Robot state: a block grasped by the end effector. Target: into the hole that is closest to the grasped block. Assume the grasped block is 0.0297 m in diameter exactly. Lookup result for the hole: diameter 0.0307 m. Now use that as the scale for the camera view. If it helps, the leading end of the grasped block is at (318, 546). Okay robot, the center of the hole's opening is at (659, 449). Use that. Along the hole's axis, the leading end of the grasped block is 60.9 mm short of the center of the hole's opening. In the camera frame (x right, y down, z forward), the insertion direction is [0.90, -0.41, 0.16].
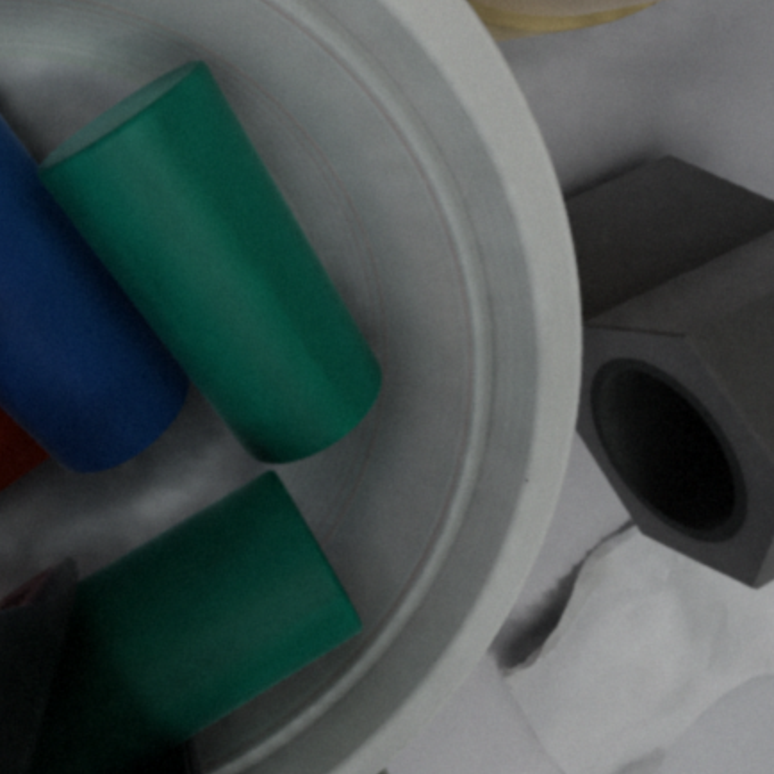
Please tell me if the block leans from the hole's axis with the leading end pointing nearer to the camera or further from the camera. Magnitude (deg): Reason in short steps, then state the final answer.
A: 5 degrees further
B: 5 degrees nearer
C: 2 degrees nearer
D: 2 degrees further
Leading end at (318, 546)
30 mm back along its center line: (155, 643)
If it were straight, that would be at (147, 632)
The difference has a component of 2.4 px further from the camera
At about 0.93 px/mm, that's 2.4 / 0.93 = 2.6 mm
Its tail end leans asin(2.6 / 30) = 5° that way, so its leading end points nearer to the camera
Answer: B
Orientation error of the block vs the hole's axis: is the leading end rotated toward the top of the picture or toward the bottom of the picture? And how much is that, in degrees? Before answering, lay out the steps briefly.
Leading end at (318, 546)
30 mm back along its center line: (155, 643)
If it were straight, that would be at (147, 632)
The difference has a component of 12.6 px toward the bottom of the picture
At about 6.49 px/mm, that's 12.6 / 6.49 = 1.9 mm
Its tail end leans asin(1.9 / 30) = 4° that way, so its leading end points toward the top of the picture
Answer: 4 degrees up
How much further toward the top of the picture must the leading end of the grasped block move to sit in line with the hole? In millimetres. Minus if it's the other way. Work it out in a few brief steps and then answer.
Leading end at (318, 546), hole at (659, 449)
Gap along the axis ≈ 60.9 mm
Pushed straight in, it lands at (624, 391)
Its miss has a component of 68.5 px toward the top of the picture
Scale that way ≈ 5.93 px/mm
Offset = 68.5 / 5.93 = 11.6 mm
Answer: -11.6
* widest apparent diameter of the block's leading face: 186 px
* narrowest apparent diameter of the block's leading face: 4 px
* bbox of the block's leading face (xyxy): [272, 467, 365, 628]
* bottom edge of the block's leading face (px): (365, 628)
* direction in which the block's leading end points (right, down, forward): [0.86, -0.49, 0.10]
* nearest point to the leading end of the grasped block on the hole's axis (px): (350, 612)
